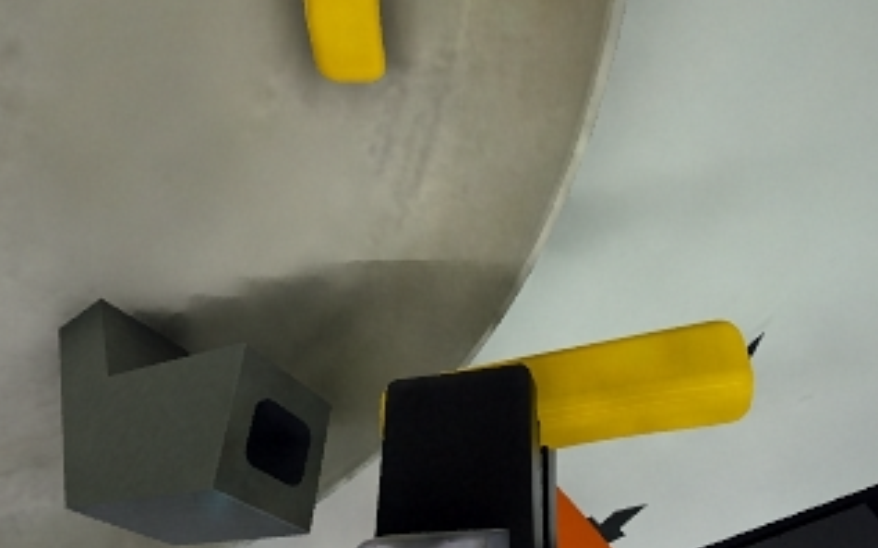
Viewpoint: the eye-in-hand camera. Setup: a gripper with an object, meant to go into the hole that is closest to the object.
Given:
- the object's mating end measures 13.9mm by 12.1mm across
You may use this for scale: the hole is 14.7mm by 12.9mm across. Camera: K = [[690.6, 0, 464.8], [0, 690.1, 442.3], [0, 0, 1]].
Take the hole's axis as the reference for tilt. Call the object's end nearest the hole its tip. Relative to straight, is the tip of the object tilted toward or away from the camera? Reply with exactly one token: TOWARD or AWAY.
TOWARD
